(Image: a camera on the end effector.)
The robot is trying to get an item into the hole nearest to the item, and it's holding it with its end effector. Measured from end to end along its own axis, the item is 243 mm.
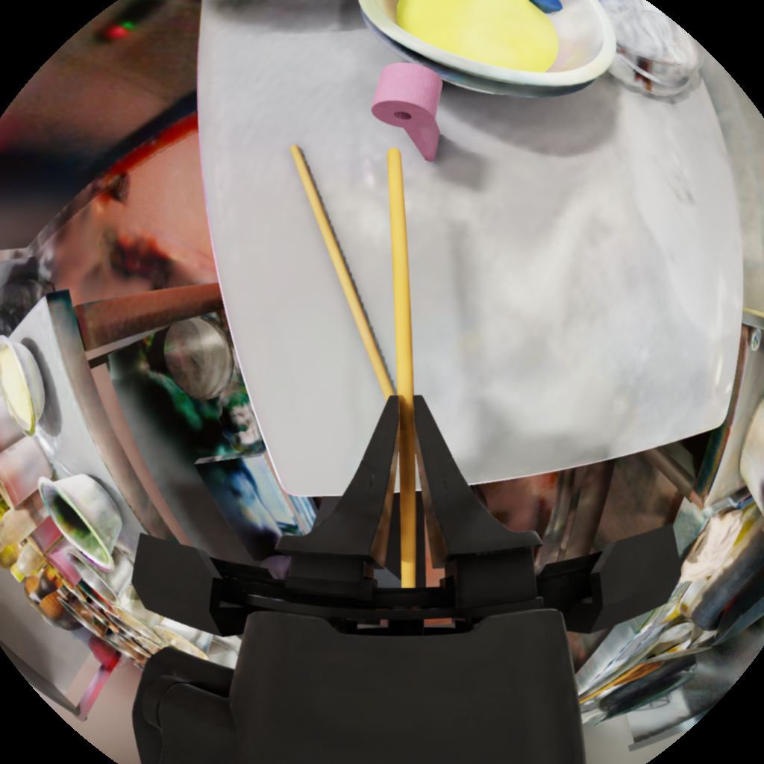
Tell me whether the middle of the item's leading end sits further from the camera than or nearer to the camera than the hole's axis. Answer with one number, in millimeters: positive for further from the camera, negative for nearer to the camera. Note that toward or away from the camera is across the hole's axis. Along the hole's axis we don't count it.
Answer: -6
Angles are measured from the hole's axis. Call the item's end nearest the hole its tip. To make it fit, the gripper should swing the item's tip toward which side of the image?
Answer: Right
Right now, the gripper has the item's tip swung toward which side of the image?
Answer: Left
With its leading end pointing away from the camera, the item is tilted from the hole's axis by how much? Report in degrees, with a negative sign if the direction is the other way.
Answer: 12
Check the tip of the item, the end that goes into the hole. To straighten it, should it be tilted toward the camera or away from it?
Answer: Toward the camera
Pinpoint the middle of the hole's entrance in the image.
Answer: x=402, y=115
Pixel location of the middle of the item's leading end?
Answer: x=393, y=150
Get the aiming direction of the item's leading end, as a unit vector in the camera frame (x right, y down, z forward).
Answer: [-0.04, -0.99, -0.16]
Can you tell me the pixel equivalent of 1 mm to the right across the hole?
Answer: 2.0
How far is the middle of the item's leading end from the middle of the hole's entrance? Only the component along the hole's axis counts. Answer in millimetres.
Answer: 24 mm
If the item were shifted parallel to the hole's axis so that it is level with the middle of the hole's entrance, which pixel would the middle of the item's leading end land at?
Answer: x=402, y=110
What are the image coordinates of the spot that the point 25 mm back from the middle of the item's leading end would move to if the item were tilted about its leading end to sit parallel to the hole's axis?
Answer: x=383, y=197
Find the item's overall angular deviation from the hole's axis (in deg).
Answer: 18
